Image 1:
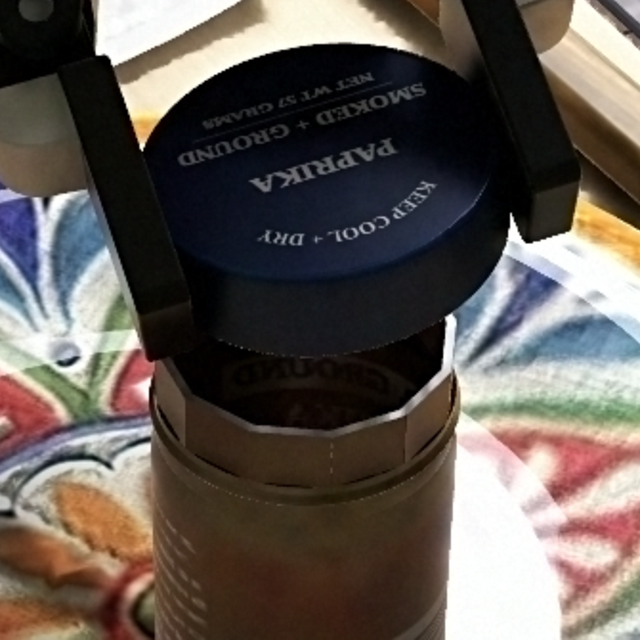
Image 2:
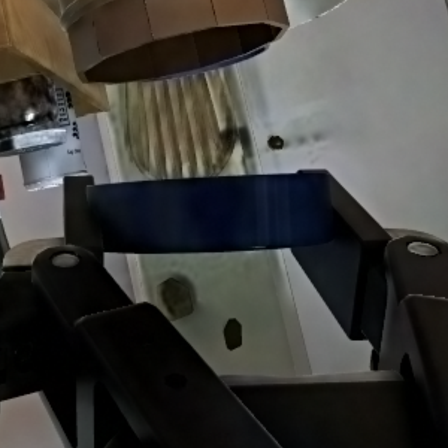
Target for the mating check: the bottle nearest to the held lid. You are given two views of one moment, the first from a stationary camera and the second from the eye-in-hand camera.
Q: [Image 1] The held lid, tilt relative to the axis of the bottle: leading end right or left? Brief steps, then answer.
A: Leading end at (330, 228)
10 mm back along its center line: (321, 174)
If it were straight, that would be at (332, 172)
The difference has a component of 10.5 px left
At about 7.28 px/mm, that's 10.5 / 7.28 = 1.4 mm
Its back end leans asin(1.4 / 10) = 8° that way, so its leading end points right
=> Right
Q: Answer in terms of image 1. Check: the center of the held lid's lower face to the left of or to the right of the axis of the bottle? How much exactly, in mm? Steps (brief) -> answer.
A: Leading end at (330, 228), bottle at (306, 333)
Gap along the axis ≈ 25.9 mm
Pushed straight on, it lands at (325, 366)
Its miss has a component of 19.3 px right
Scale that way ≈ 6.84 px/mm
Offset = 19.3 / 6.84 = 2.8 mm
=> 2.8 mm right
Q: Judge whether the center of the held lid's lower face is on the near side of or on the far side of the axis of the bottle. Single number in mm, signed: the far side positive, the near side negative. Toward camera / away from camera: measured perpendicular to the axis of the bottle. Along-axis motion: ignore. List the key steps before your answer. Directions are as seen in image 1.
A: Image 1: leading end at (330, 228), bottle at (306, 333)
Image 2: leading end at (204, 180), bottle at (180, 57)
Let g be the gap along the axis, d the offset away from image 1's camera, and s the offset to the right in image 1
s ≈ 2.8 mm
In image 1 it looks 14.7 mm out along the axis: 0.75 g + 0.66 d = 14.7
In image 2 it looks 26.8 mm out along the axis: 0.99 g - 0.15 d + 0.08 s = 26.8
Solving: g = 25.8 mm, d = -7.0 mm
=> -7.0
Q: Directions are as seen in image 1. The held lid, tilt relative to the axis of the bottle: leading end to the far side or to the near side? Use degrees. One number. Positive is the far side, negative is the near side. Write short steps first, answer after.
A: If it were straight, the held lid would be seen about 51° from end-on
It's seen about 48° from end-on
Its back end leans 51 - 48 = 3° to the near side, so its leading end points to the far side
=> +3
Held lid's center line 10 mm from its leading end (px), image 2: (207, 227)
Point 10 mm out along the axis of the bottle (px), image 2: (191, 104)
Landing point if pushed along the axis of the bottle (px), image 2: (177, 64)
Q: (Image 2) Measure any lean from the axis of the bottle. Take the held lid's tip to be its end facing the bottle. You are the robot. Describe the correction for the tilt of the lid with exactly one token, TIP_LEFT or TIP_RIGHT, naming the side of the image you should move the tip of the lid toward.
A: TIP_LEFT
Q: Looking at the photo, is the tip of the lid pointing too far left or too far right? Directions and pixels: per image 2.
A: It's pointing too far right.
